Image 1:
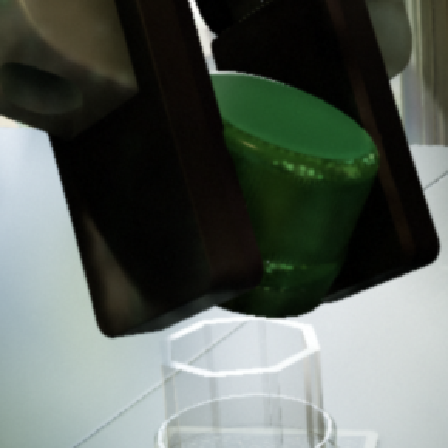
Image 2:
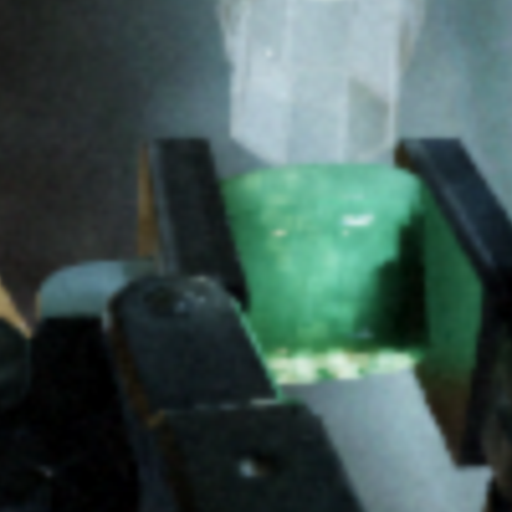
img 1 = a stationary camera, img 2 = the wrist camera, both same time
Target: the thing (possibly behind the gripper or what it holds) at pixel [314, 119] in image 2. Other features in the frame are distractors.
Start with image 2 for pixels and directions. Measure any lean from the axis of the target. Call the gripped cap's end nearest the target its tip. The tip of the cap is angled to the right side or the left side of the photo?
It is angled to the left side.

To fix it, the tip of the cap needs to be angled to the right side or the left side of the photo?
It needs to be angled to the right side.

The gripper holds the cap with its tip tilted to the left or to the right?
The tip is tilted to the left.

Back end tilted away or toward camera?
away

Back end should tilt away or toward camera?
toward
